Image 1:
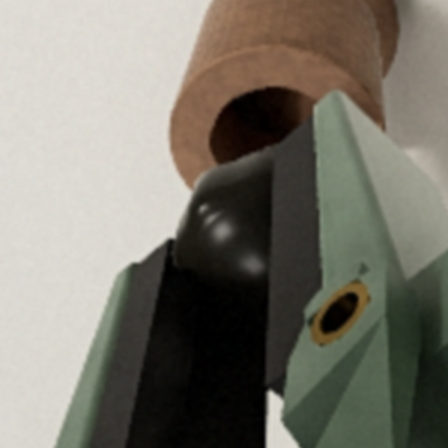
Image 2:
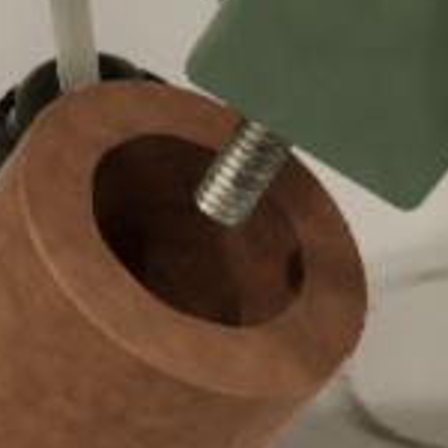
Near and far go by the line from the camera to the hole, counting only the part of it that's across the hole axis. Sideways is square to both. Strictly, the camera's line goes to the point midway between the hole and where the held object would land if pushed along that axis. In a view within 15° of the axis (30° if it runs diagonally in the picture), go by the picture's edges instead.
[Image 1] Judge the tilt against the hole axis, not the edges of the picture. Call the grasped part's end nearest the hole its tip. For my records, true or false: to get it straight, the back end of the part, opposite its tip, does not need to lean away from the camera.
False
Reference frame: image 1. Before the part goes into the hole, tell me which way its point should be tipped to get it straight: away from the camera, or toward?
Toward
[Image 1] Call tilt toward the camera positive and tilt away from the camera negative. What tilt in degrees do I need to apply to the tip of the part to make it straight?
+7°
